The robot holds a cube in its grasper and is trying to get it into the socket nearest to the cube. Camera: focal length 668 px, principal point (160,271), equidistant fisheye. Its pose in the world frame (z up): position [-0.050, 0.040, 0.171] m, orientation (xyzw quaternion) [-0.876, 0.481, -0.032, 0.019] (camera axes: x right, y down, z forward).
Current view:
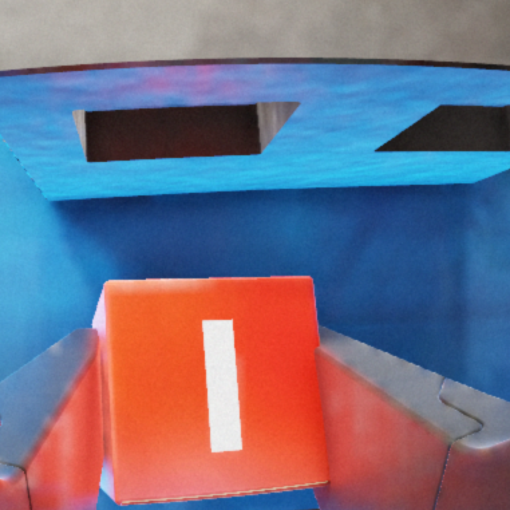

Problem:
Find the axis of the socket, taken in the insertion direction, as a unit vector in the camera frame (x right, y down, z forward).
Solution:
[-0.06, -1.00, 0.06]

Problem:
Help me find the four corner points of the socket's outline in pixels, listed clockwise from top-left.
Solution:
(71,110), (302,101), (260,154), (86,162)

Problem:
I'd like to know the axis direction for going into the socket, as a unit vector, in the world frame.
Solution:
[0.81, 0.59, 0.00]

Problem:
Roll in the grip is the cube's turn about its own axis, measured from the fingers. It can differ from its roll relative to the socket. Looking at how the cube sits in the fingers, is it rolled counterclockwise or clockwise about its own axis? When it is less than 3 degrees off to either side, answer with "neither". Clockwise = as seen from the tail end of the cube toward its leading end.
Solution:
clockwise

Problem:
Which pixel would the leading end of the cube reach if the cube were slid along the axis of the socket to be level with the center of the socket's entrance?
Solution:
(180,126)

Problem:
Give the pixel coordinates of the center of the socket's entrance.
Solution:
(180,135)

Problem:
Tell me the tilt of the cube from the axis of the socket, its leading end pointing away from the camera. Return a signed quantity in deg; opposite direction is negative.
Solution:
11

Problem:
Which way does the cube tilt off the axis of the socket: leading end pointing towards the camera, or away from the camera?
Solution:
away

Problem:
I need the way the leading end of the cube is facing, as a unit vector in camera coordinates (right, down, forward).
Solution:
[-0.06, -0.97, 0.25]

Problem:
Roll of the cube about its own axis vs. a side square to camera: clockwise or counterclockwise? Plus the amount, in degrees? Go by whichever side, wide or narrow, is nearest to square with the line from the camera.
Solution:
clockwise, 12 degrees

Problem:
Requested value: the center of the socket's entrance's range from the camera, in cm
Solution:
11.5 cm

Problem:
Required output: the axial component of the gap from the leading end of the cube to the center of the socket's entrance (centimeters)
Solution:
2.8 cm

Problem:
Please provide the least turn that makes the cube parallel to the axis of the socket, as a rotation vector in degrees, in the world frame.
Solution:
[6, -9, 0]

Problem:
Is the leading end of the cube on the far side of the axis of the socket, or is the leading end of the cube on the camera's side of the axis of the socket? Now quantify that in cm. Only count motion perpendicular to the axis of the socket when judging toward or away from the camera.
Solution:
camera's side, 0.6 cm

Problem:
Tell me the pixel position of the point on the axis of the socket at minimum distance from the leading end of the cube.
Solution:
(191,300)

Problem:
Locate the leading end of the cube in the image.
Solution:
(191,299)

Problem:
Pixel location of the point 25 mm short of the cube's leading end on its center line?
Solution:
(202,459)

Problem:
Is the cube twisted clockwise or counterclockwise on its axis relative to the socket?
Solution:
clockwise
